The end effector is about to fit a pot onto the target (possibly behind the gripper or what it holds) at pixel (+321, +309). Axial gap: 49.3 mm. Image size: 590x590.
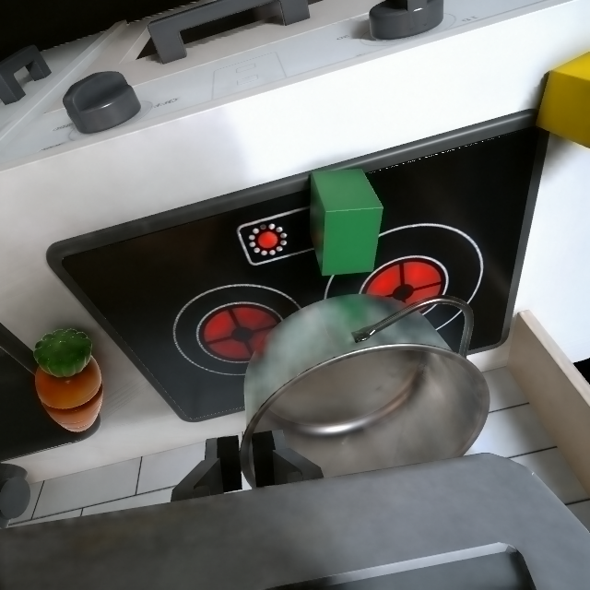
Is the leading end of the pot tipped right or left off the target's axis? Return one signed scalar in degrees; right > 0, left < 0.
-5
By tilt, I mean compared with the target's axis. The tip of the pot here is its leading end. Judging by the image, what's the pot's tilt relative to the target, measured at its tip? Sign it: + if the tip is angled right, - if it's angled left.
-5°
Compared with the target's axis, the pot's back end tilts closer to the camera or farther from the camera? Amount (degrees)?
7° closer
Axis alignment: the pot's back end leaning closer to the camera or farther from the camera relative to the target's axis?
Closer
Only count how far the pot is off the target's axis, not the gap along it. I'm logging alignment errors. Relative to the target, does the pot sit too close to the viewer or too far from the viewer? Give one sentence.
It sits too close to the viewer.
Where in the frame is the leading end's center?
(339, 365)
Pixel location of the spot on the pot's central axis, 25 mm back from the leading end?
(351, 399)
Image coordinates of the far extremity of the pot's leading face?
(352, 416)
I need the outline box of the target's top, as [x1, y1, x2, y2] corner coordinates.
[56, 123, 541, 420]
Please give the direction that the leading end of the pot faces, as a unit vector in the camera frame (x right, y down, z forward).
[-0.18, -0.55, 0.81]
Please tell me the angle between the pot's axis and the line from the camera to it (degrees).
47
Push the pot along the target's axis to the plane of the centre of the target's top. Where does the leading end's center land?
(323, 306)
